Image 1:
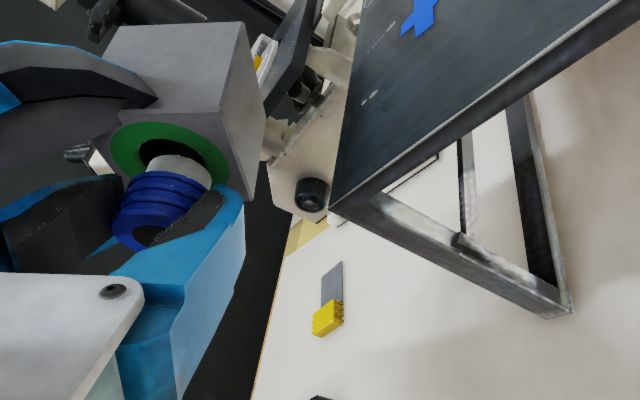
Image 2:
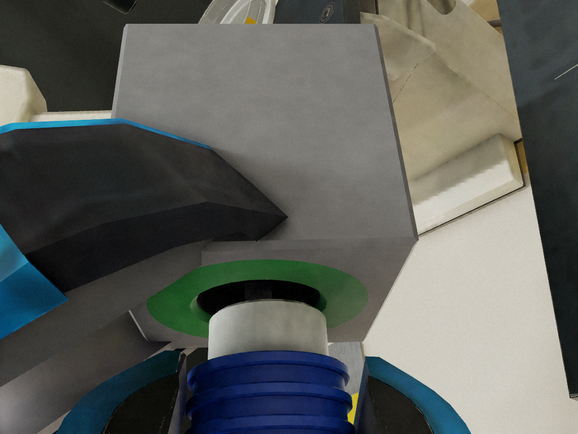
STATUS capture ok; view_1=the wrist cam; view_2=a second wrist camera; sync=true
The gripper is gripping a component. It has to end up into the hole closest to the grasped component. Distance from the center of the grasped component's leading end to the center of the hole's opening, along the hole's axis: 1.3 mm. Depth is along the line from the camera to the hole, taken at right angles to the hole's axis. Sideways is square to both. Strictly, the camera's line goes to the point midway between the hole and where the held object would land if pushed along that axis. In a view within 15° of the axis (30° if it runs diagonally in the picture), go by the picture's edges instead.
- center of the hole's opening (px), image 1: (171, 163)
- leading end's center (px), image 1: (180, 174)
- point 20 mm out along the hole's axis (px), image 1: (161, 195)
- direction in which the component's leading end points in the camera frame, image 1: [0.05, -0.81, 0.59]
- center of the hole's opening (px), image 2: (258, 306)
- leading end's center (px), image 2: (267, 319)
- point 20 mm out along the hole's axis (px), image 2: (261, 382)
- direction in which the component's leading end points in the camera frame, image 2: [-0.04, -0.86, 0.52]
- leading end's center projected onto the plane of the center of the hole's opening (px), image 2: (267, 315)
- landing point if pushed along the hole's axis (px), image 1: (181, 172)
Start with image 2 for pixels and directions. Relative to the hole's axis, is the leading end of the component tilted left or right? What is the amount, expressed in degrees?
right, 1 degree
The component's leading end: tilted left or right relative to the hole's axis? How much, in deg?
right, 1 degree
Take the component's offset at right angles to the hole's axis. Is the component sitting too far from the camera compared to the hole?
Yes
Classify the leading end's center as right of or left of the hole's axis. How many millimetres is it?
right, 2.4 mm
